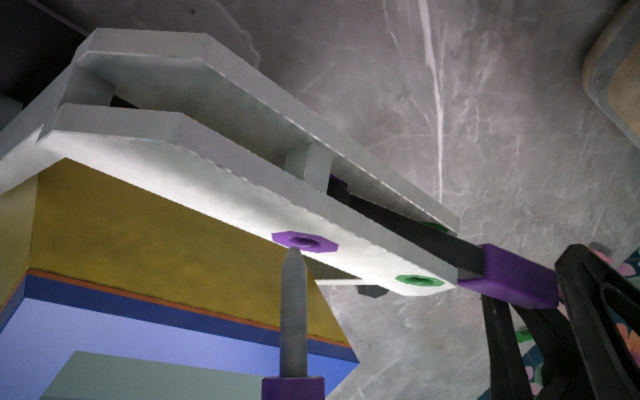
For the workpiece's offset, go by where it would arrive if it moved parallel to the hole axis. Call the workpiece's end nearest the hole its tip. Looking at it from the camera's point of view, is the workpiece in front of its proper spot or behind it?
front
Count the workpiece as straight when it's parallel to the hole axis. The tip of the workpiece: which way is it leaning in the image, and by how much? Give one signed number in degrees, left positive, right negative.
10°
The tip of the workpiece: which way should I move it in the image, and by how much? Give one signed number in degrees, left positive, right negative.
-10°
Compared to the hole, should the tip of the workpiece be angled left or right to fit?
Right.
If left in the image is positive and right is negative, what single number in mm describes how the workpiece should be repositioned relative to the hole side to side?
-2.4 mm
